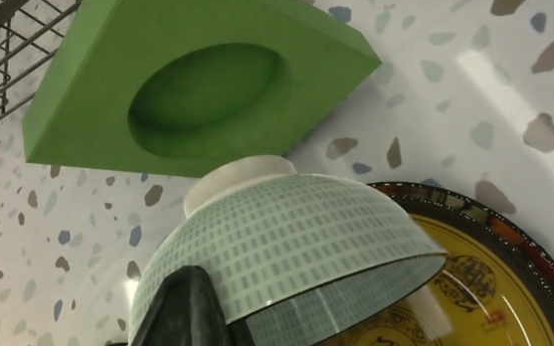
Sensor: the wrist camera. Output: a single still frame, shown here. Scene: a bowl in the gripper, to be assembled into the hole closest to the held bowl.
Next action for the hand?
Move the bowl 2.7 mm right and 5.0 mm away from the camera. Then slide it straight in.
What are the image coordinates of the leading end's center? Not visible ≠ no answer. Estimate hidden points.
(240, 189)
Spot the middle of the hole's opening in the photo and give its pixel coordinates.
(215, 109)
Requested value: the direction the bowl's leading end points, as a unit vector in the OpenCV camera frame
[-0.35, -0.78, 0.51]
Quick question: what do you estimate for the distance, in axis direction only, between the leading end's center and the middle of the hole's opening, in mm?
46.2 mm
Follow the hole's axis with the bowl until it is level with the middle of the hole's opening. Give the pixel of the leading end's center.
(207, 105)
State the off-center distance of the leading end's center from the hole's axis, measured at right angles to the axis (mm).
5.7 mm
